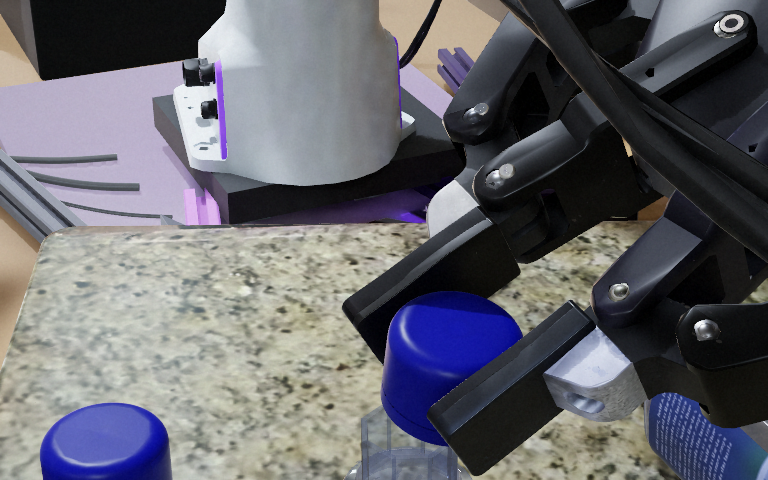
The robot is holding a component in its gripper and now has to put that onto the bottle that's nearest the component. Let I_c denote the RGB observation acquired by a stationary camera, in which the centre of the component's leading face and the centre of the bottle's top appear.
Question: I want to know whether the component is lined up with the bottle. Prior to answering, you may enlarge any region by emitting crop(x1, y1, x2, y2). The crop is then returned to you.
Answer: crop(220, 140, 560, 480)
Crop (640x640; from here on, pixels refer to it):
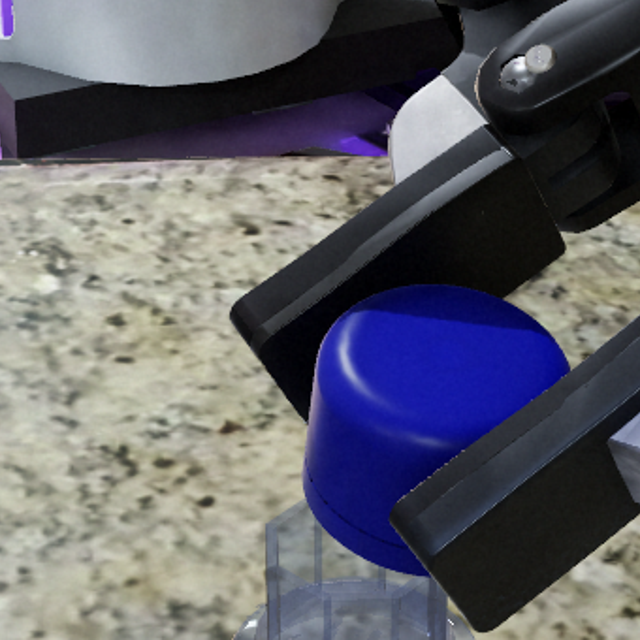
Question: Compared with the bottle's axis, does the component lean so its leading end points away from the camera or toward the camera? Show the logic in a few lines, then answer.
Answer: Leading end at [426, 486]
20 mm back along its center line: [448, 358]
If it were straight, that would be at [431, 341]
The difference has a component of 13.9 px toward the camera
At about 4.87 px/mm, that's 13.9 / 4.87 = 2.9 mm
Its rear end leans asin(2.9 / 20) = 8° that way, so its leading end points away from the camera
Answer: Away
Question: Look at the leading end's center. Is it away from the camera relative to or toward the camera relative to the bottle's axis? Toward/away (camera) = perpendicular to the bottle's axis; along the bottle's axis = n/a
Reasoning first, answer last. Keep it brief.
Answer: Leading end at [426, 486], bottle at [356, 542]
Gap along the axis ≈ 17.7 mm
Pushed straight on, it lands at [421, 606]
Its miss has a component of 62.3 px toward the camera
Scale that way ≈ 5.12 px/mm
Offset = 62.3 / 5.12 = 12.2 mm
Answer: Toward
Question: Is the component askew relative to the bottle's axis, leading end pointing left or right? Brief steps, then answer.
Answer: Leading end at [426, 486]
20 mm back along its center line: [448, 358]
If it were straight, that would be at [431, 341]
The difference has a component of 17.1 px right
At about 8.96 px/mm, that's 17.1 / 8.96 = 1.9 mm
Its rear end leans asin(1.9 / 20) = 5° that way, so its leading end points left
Answer: Left
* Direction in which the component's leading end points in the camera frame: [-0.10, 0.79, 0.61]
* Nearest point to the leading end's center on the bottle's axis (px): [358, 424]
